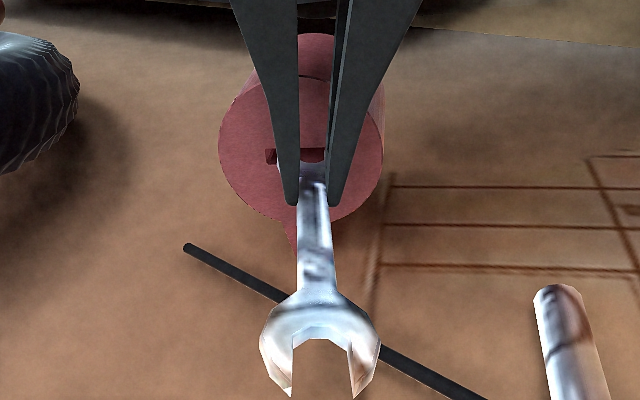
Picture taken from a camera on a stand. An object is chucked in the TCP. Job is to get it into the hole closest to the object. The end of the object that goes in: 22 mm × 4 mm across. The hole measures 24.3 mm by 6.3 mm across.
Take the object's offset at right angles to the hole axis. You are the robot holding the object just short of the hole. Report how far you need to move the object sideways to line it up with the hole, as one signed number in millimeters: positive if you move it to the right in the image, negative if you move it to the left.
-2.9 mm
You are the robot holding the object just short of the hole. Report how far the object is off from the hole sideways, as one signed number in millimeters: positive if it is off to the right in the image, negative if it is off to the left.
+2.9 mm
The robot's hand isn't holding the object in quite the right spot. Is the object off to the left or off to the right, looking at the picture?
It's off to the right.
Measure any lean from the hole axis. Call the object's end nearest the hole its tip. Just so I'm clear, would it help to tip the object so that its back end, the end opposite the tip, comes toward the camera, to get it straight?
No
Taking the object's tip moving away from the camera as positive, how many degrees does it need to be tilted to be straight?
-5°
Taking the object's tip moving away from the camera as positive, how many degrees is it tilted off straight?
5°
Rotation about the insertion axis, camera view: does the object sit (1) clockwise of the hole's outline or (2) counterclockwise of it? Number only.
1
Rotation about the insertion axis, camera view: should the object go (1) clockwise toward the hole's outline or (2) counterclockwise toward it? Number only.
2
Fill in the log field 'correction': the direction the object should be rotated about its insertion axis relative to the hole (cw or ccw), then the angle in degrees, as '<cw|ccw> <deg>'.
ccw 8
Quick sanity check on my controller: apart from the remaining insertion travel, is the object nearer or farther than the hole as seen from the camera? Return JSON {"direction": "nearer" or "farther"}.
{"direction": "nearer"}
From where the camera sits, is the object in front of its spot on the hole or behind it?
in front
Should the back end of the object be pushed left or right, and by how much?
Left, 7°
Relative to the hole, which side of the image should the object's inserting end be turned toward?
Right
